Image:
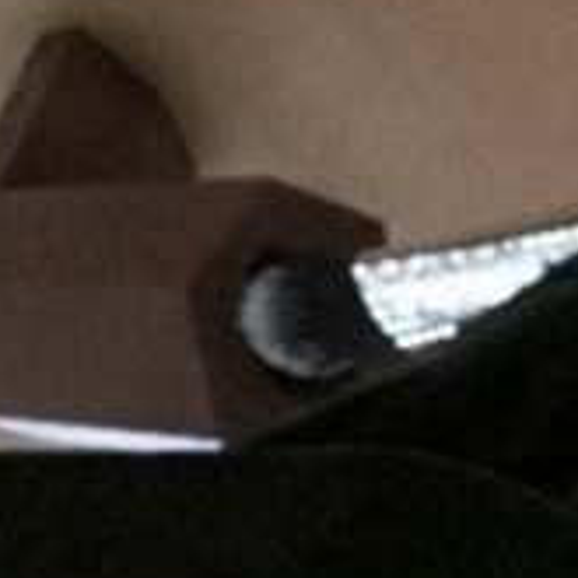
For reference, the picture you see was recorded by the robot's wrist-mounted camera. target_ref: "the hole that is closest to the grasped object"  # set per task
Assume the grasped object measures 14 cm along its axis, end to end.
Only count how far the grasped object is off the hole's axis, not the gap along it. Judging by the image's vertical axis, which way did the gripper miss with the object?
Down
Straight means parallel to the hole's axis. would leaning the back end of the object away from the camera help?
no
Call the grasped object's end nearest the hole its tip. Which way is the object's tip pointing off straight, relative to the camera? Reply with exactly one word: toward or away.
toward
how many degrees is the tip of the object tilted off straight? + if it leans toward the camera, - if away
+5°
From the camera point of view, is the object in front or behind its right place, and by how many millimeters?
In front, 8.7 mm
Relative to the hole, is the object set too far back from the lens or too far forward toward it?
Too far forward toward the lens, 8.7 mm.
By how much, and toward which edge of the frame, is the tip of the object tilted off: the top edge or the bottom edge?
12° toward the bottom edge
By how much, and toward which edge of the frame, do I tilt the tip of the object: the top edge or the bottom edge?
12° toward the top edge
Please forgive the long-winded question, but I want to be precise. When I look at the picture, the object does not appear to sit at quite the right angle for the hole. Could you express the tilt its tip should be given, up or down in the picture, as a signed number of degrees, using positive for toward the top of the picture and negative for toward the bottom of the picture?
+12°
